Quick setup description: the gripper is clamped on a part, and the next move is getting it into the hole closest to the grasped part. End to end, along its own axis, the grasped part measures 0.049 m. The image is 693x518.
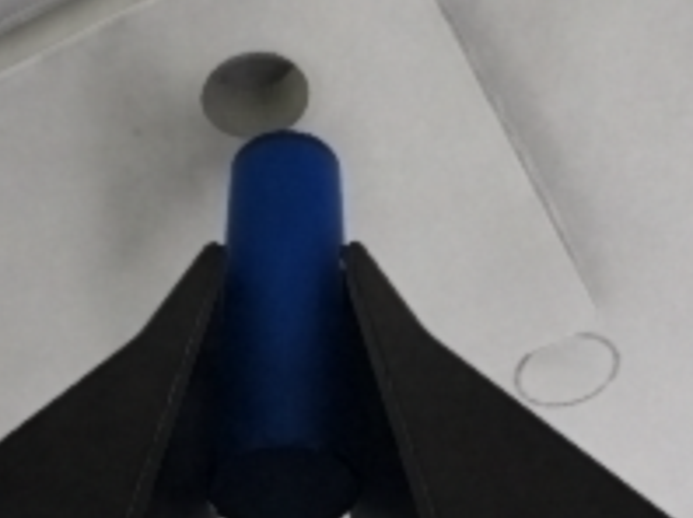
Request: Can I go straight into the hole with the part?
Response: Not yet. Swing the part's rear end 5° right, pivoting on its leading end. Move the part 3.1 mm left and 2.6 mm closer to the camera. Then slide it straight in.
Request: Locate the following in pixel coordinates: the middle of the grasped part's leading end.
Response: [285, 172]
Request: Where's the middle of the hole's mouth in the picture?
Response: [255, 97]
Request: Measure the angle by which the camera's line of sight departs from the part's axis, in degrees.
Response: 41°
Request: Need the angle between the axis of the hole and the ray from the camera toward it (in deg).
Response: 37°
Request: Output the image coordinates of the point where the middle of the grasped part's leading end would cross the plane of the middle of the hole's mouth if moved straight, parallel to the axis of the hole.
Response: [276, 108]
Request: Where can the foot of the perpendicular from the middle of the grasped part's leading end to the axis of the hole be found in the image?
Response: [262, 161]
